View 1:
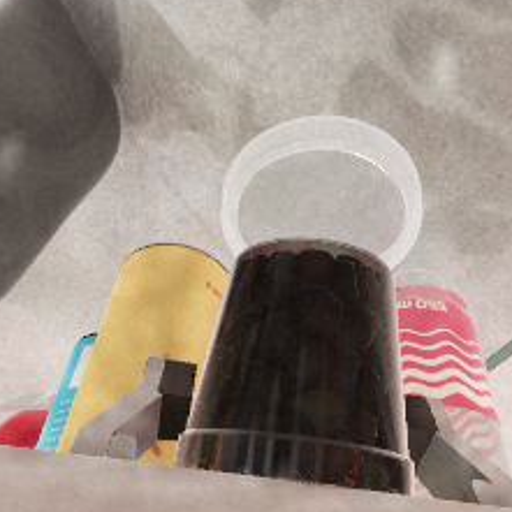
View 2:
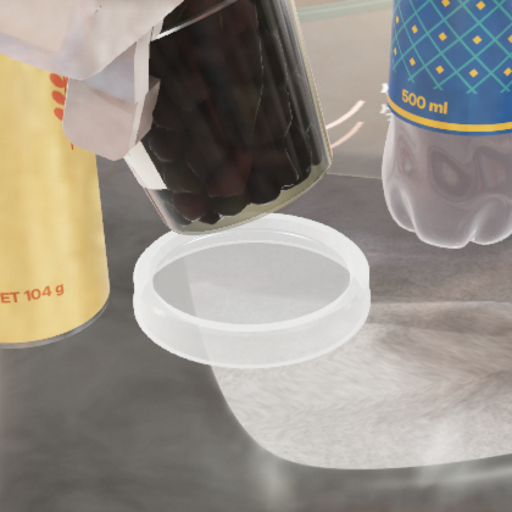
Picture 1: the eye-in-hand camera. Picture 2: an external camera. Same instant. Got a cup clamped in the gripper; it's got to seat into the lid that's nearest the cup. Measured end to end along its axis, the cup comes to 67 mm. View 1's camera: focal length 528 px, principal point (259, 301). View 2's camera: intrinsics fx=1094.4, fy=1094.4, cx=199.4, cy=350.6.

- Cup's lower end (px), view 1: (311, 274)
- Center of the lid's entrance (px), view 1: (319, 226)
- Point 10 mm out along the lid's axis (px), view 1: (319, 245)
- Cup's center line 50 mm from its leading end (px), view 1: (295, 434)
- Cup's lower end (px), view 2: (249, 191)
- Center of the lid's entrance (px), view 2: (250, 267)
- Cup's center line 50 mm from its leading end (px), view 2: (179, 23)
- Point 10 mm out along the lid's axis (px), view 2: (250, 237)
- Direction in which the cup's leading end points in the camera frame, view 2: [0.39, 0.82, 0.42]
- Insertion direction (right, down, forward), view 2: [0.04, 0.81, 0.58]
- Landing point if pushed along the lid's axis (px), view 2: (250, 262)
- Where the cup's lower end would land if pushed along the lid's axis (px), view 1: (311, 226)
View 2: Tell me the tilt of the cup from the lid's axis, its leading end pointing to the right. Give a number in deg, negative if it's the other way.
20.6
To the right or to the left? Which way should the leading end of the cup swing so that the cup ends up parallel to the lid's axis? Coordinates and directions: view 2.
Left
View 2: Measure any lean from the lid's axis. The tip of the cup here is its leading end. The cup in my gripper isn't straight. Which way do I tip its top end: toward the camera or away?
Toward the camera.
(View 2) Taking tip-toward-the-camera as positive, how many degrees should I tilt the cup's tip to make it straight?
-7.7 degrees
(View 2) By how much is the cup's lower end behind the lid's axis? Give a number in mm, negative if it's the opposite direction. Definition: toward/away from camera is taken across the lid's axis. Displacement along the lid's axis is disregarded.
2.8
